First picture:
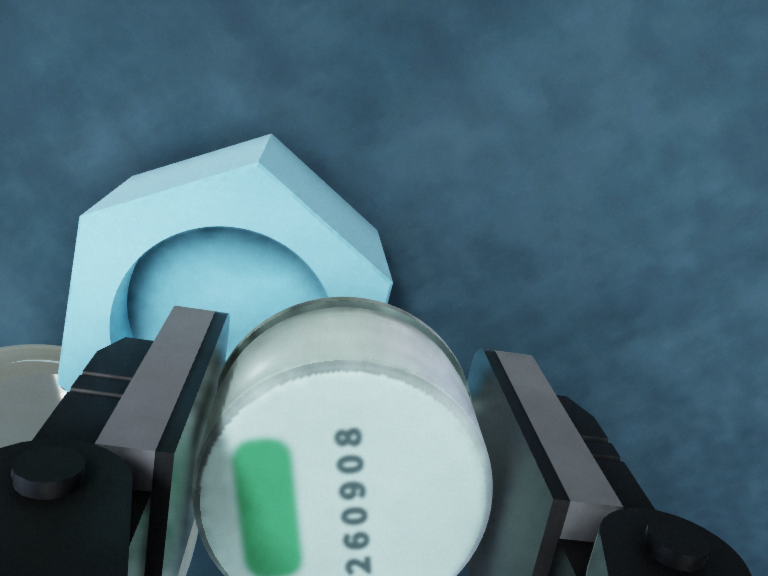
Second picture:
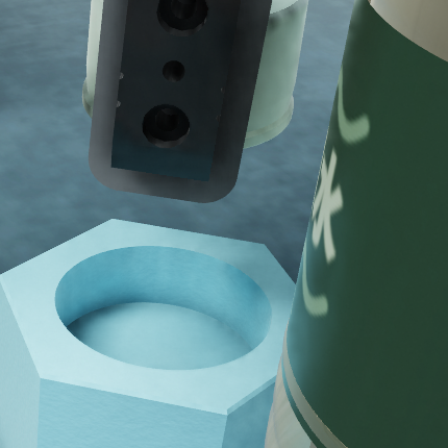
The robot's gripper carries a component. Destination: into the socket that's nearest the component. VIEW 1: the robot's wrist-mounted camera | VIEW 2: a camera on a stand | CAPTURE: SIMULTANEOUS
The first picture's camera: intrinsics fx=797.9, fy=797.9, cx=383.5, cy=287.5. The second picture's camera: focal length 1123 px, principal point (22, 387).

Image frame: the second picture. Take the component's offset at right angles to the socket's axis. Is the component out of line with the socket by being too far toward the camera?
No
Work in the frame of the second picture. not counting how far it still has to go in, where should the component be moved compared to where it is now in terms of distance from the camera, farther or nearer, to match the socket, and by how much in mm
nearer, 18 mm
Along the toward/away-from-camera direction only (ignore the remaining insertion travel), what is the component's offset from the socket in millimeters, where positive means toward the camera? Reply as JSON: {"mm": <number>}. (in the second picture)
{"mm": -18}
